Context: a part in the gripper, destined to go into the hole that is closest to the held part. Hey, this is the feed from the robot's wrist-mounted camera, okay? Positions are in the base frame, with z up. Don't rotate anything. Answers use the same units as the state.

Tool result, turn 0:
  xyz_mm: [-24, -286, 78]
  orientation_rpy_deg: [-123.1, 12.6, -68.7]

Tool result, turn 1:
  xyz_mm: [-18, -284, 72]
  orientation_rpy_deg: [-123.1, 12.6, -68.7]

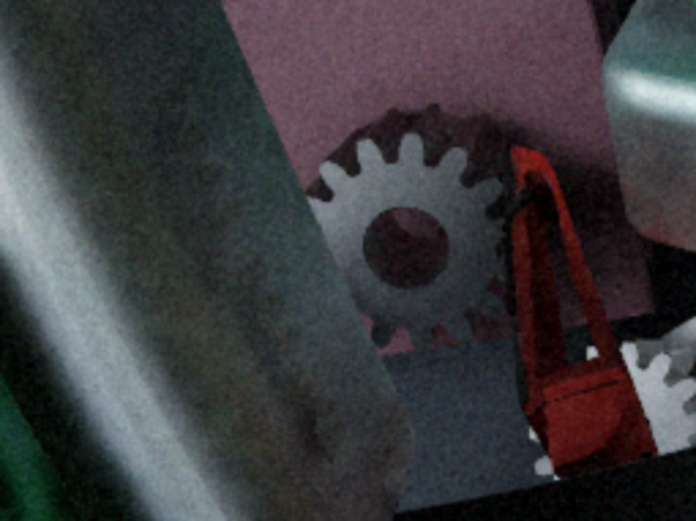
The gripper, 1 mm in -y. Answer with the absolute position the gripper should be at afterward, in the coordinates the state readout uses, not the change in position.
[-18, -285, 72]
